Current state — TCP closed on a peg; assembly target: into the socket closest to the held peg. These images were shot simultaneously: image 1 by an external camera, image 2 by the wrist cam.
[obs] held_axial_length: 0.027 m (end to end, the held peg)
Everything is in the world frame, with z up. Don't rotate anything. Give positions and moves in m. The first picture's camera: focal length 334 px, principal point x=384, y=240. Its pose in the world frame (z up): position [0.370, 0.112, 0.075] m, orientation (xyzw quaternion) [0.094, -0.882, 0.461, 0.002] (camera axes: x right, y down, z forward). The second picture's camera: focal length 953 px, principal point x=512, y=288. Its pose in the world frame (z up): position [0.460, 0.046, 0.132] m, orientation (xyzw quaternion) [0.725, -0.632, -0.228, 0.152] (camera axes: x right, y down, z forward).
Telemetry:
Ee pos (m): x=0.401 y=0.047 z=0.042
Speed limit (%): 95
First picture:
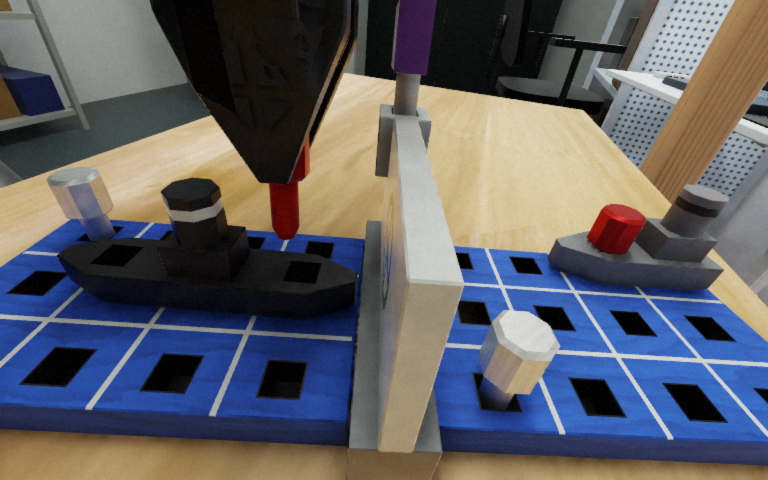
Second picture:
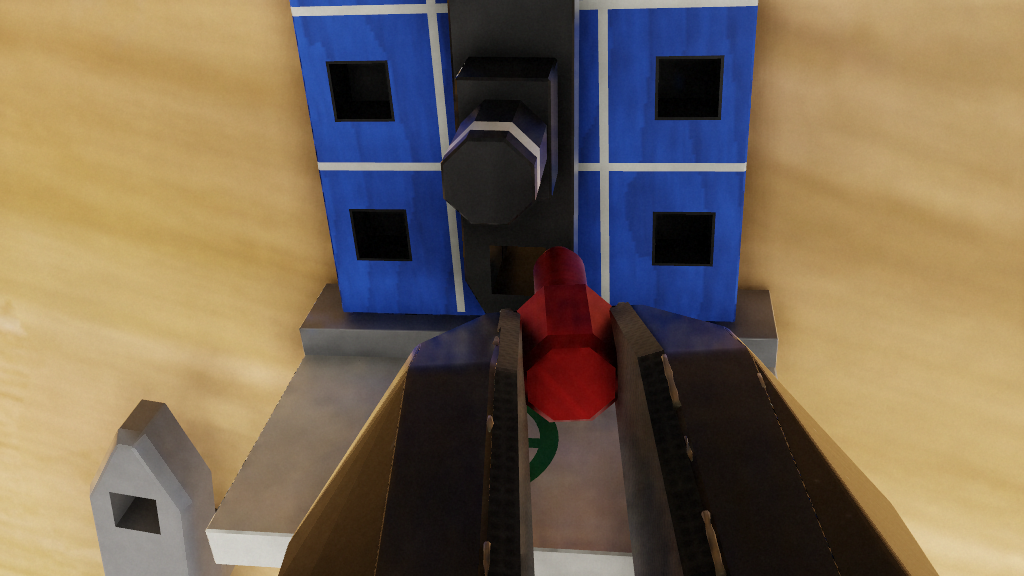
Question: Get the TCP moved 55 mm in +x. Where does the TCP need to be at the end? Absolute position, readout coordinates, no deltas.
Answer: x=0.456 y=0.047 z=0.042
